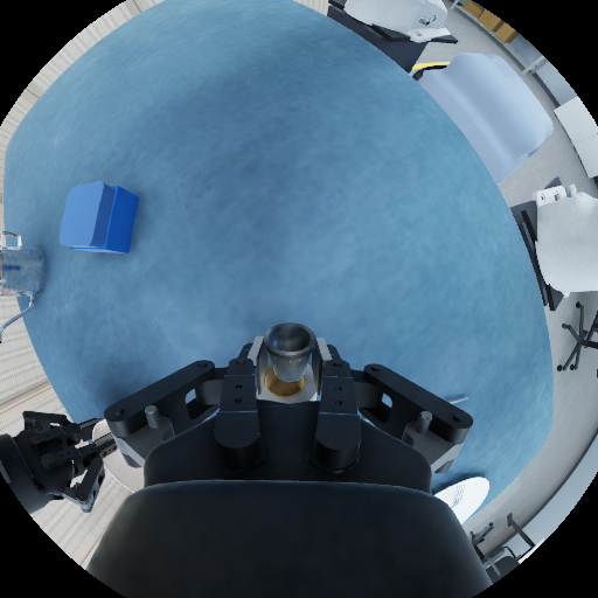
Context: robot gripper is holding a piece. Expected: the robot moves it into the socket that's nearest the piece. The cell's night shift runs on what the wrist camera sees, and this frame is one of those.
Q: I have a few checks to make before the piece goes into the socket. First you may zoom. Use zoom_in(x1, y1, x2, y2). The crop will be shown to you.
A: zoom_in(230, 300, 350, 420)
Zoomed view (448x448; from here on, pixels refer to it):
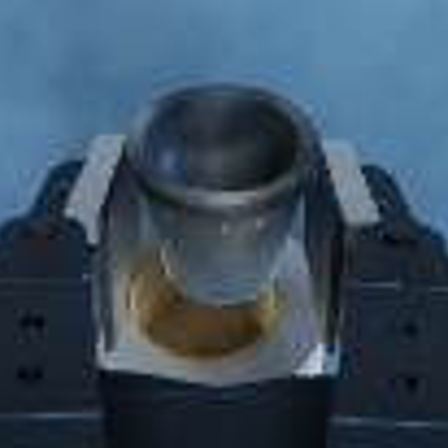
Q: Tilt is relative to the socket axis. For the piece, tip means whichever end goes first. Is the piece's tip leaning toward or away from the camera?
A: It's leaning toward the camera.
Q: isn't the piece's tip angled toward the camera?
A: yes
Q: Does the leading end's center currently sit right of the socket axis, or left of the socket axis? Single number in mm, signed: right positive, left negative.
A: 3.6
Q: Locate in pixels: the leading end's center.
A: [221, 266]
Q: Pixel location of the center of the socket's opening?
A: [202, 299]
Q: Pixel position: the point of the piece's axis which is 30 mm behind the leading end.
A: [223, 143]
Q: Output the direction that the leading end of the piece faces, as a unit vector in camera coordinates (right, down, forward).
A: [-0.03, 0.87, 0.50]
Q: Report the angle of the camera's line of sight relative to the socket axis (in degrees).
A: 37°
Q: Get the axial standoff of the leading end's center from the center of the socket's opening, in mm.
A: 10.6 mm
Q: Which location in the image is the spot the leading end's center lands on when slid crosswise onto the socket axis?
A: [202, 266]
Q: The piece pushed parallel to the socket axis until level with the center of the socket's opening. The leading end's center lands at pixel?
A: [221, 300]
